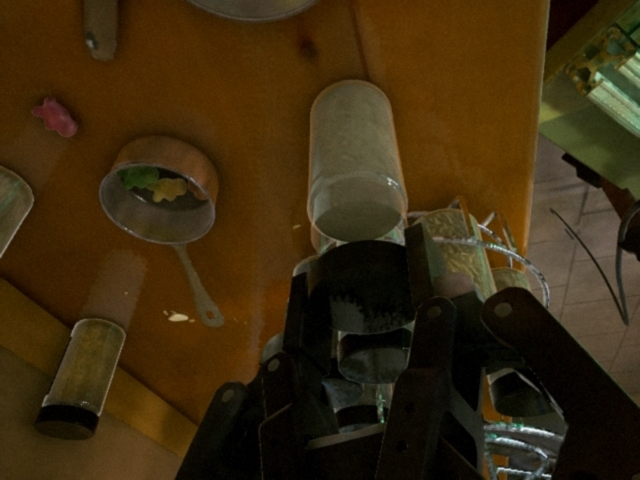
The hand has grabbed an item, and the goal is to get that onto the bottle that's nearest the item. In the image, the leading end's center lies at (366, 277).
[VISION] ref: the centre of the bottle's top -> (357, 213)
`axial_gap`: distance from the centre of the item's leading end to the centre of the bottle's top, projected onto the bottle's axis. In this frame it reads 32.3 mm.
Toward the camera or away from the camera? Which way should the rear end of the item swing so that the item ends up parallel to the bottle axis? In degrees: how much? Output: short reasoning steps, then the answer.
If it were straight, the item would be seen about 53° from end-on
It's seen about 54° from end-on
Its rear end leans 54 - 53 = 1° away from the camera, so its leading end points toward the camera
Final answer: Toward, 1°
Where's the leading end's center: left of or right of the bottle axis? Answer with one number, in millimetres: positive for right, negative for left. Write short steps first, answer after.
Leading end at (366, 277), bottle at (357, 213)
Gap along the axis ≈ 32.3 mm
Pushed straight on, it lands at (361, 218)
Its miss has a component of 3.8 px right
Scale that way ≈ 2.33 px/mm
Offset = 3.8 / 2.33 = 1.6 mm
Final answer: 1.6
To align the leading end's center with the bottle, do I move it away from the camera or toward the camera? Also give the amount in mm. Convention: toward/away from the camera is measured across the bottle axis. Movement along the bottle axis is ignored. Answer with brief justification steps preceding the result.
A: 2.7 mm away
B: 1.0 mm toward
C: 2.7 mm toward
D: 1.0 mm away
Leading end at (366, 277), bottle at (357, 213)
Gap along the axis ≈ 32.3 mm
Pushed straight on, it lands at (361, 218)
Its miss has a component of 4.4 px away from the camera
Scale that way ≈ 1.62 px/mm
Offset = 4.4 / 1.62 = 2.7 mm
Final answer: C
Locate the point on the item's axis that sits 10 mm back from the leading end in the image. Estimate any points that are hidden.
(368, 299)
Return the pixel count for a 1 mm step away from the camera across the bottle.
1.6
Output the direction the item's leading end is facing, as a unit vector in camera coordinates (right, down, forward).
[-0.01, -0.75, 0.66]
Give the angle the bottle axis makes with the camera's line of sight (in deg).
45°
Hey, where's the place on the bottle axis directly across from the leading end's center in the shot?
(361, 273)
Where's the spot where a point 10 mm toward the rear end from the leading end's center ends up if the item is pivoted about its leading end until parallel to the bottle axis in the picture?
(368, 299)
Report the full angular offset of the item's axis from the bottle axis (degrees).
1°
